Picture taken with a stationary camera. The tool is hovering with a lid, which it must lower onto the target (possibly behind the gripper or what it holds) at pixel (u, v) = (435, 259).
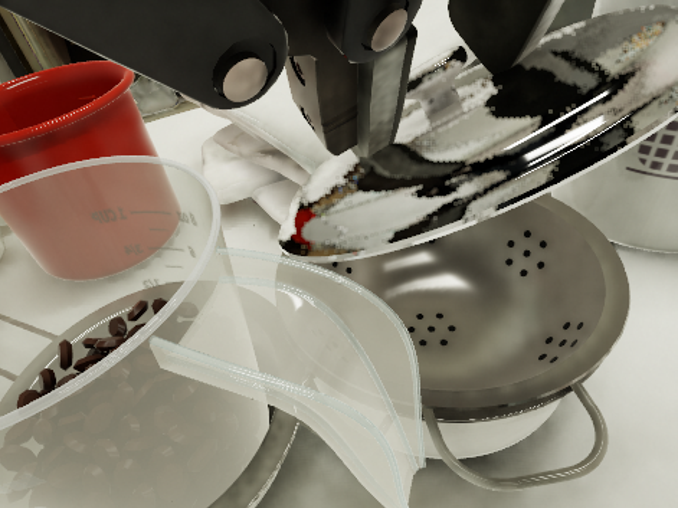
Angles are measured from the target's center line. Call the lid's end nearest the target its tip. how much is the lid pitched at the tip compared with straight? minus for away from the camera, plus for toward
+12°

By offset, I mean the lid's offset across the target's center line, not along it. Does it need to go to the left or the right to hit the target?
left

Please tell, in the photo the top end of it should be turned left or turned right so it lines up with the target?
right

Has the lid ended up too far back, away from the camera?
No

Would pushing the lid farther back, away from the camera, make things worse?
No

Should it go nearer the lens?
No
